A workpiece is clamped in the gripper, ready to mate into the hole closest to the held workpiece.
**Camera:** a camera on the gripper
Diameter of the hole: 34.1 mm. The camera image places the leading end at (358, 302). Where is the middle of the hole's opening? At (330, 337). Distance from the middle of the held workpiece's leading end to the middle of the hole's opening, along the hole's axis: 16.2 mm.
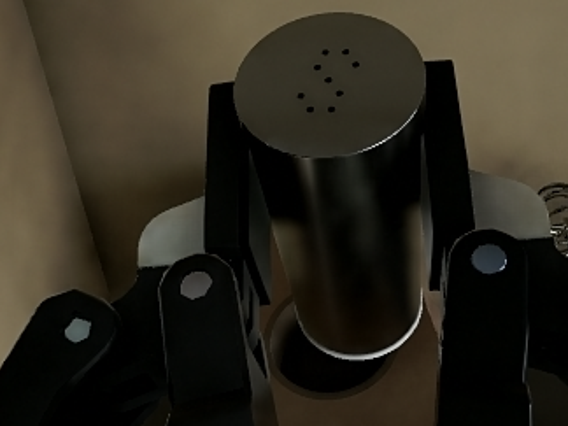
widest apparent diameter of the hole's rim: 122 px
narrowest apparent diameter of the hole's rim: 104 px
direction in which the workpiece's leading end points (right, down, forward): [0.11, 0.46, 0.88]
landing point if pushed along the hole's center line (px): (363, 333)
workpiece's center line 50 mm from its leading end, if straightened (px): (337, 170)

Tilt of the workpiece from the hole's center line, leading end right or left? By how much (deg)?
0 degrees

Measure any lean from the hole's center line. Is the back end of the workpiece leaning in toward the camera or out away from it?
toward

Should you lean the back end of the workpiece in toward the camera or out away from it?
away
